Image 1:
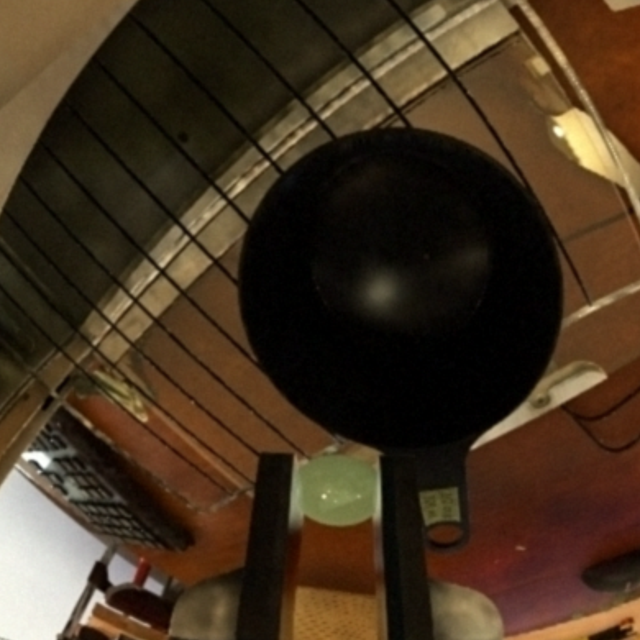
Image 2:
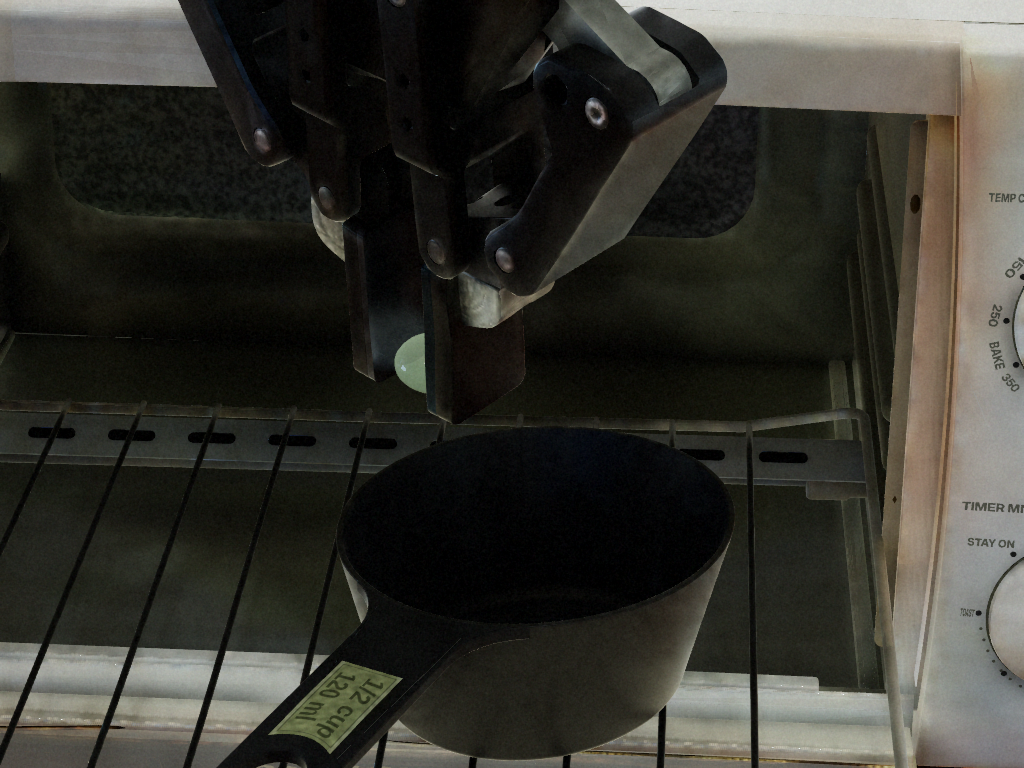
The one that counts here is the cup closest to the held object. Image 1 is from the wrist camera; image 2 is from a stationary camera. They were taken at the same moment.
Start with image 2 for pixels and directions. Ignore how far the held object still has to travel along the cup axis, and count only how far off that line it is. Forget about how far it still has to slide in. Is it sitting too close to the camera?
Yes

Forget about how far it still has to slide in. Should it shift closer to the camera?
No

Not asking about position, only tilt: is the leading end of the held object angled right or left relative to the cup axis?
left

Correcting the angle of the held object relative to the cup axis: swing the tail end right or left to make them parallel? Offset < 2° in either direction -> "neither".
left

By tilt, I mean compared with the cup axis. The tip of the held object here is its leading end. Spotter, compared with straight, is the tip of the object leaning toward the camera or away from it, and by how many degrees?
Away from the camera, 2.7°
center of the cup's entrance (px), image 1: (403, 322)
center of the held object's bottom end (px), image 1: (338, 477)
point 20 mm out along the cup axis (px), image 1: (405, 371)
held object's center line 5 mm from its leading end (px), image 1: (338, 496)
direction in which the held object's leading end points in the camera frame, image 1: [0.01, -0.54, 0.84]
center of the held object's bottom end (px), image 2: (438, 380)
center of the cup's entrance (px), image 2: (537, 520)
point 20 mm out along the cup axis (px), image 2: (538, 436)
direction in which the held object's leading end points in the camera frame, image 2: [-0.08, 0.88, 0.47]
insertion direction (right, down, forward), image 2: [-0.01, 0.90, 0.43]
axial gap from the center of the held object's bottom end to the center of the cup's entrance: 35.2 mm
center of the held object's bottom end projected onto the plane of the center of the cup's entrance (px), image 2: (439, 529)
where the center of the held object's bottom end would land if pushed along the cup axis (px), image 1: (352, 375)

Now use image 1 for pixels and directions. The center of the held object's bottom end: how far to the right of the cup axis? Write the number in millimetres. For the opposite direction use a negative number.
-12.2

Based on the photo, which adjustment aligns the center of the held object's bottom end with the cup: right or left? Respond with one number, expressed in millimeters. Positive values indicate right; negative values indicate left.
12.2
